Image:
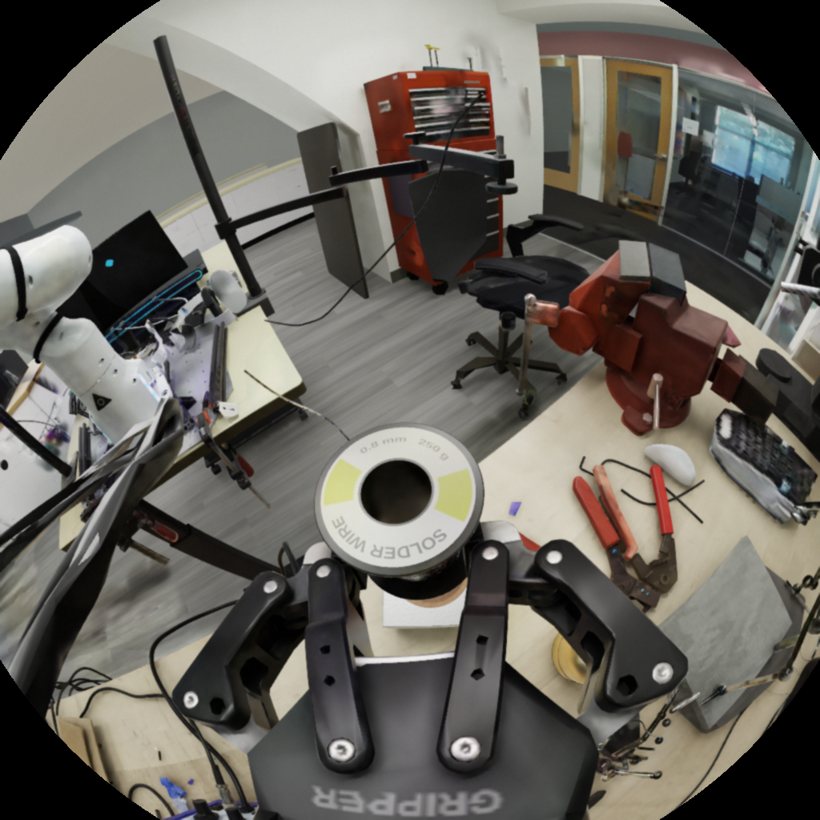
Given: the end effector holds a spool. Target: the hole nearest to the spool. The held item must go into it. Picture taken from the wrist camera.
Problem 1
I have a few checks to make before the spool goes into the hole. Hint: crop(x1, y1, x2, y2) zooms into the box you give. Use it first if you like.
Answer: crop(260, 410, 560, 710)
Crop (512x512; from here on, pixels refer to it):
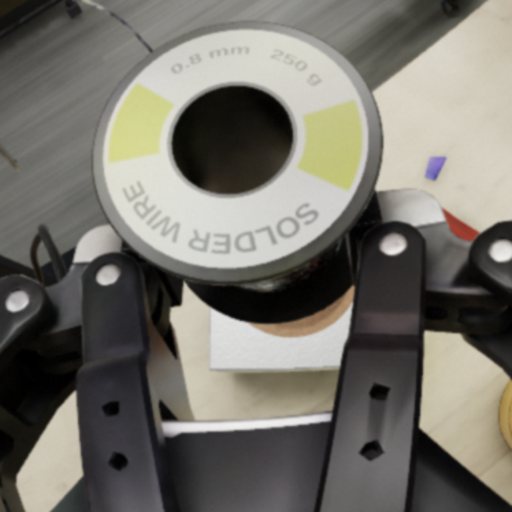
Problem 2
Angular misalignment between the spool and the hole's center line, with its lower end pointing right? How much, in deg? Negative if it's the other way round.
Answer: -0.5
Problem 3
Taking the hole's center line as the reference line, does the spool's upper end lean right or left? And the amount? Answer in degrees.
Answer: 0.5 degrees right
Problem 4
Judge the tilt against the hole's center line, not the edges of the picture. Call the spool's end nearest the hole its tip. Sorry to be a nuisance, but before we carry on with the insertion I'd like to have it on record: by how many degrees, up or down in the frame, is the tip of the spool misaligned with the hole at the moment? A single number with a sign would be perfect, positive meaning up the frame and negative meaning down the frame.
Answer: -1.7°
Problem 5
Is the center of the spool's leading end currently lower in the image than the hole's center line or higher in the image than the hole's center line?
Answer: Lower
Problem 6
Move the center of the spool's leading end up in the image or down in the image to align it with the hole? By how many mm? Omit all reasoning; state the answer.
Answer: 12.3 mm up
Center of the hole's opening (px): (291, 271)
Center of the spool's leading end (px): (270, 225)
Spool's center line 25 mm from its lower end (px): (257, 193)
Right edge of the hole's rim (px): (351, 268)
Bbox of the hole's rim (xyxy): [233, 217, 351, 328]
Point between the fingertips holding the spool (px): (255, 147)
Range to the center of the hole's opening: 28.7 cm
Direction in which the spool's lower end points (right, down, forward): [0.14, 0.64, 0.76]
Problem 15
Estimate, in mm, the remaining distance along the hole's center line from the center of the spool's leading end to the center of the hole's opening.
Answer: Hard to tell when looking along the axis: about 124 to 154 mm. A side view would help.
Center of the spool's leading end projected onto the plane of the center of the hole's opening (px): (304, 295)
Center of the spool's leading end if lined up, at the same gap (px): (248, 184)
